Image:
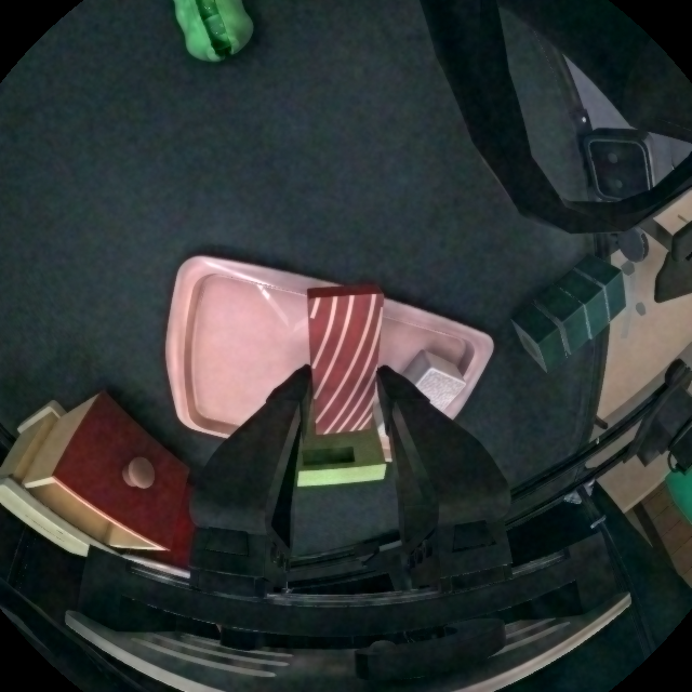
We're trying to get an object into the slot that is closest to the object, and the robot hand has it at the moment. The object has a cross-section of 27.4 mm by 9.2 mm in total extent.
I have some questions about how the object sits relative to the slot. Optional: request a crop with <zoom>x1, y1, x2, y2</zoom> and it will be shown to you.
<zoom>210, 220, 480, 490</zoom>
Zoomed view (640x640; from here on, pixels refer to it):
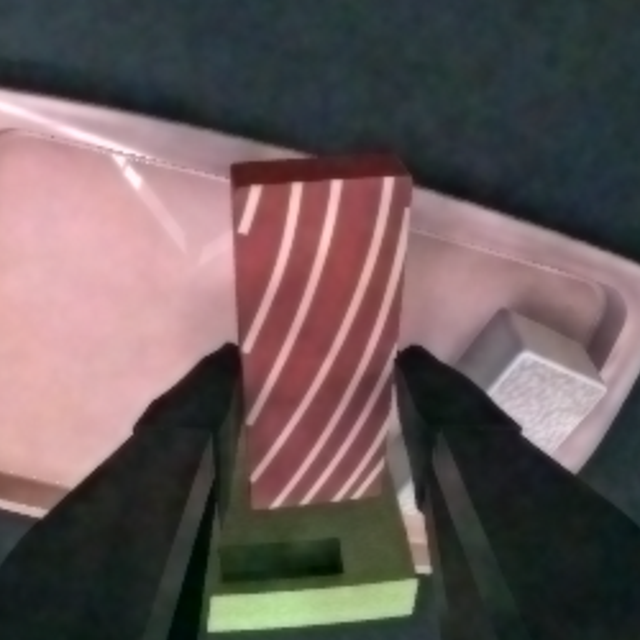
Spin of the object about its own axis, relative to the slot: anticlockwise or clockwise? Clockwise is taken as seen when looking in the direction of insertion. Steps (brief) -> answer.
Across its leading end, its midline runs from (249, 495) to (375, 480)
Matched to the slot, that would run from (249, 491) to (376, 483)
So it's rolled about 5° anticlockwise
Answer: Anticlockwise
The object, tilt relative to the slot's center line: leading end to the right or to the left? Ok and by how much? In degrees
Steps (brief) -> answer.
Leading end at (313, 488)
50 mm back along its center line: (318, 291)
If it were straight, that would be at (311, 292)
The difference has a component of 6.7 px to the right
At about 5.92 px/mm, that's 6.7 / 5.92 = 1.1 mm
Its tail end leans asin(1.1 / 50) = 1° that way, so its leading end points to the left
Answer: Left, 1°
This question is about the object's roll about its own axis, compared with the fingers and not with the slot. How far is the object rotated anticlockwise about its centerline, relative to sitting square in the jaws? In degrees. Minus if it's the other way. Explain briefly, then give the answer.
Across its leading end, its midline runs from (249, 495) to (375, 480)
Square in the fingers, that would run from (249, 487) to (377, 488)
So it's rolled about 10° anticlockwise
Answer: 10
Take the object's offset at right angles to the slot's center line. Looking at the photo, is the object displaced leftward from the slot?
No
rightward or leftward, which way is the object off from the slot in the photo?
rightward
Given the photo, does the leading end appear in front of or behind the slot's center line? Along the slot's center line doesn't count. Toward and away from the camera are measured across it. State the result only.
Behind
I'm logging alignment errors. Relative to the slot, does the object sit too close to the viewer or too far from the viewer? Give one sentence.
It sits too far from the viewer.
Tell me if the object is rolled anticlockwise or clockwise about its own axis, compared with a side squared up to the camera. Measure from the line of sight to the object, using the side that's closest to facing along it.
Anticlockwise
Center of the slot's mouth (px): (279, 560)
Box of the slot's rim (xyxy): [216, 537, 344, 583]
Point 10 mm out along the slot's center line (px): (277, 534)
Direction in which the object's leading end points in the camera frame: [-0.02, 0.83, 0.56]
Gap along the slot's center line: 20.8 mm
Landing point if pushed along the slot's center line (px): (314, 545)
